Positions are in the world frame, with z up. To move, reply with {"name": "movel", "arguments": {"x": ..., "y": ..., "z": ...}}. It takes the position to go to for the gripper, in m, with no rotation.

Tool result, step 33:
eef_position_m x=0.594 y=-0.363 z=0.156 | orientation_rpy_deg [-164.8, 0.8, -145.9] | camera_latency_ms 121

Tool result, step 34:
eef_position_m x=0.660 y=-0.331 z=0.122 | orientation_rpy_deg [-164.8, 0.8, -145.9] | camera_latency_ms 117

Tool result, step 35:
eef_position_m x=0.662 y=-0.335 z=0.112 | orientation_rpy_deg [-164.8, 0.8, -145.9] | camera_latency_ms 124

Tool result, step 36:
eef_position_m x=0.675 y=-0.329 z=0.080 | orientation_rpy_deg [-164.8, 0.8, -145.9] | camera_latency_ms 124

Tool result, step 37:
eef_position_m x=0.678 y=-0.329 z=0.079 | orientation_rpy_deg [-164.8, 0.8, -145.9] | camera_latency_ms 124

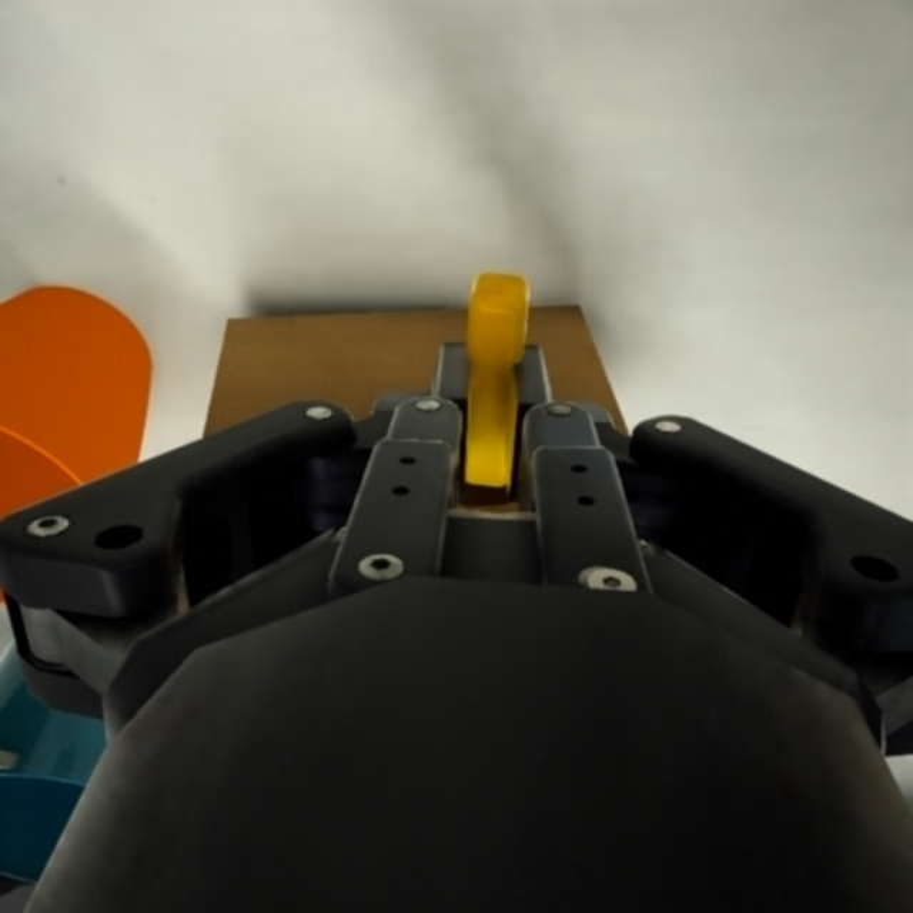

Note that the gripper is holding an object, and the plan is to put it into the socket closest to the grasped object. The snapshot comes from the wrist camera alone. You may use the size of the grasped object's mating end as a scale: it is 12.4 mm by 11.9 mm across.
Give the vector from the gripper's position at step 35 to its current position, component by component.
x=0.016 y=0.006 z=-0.033
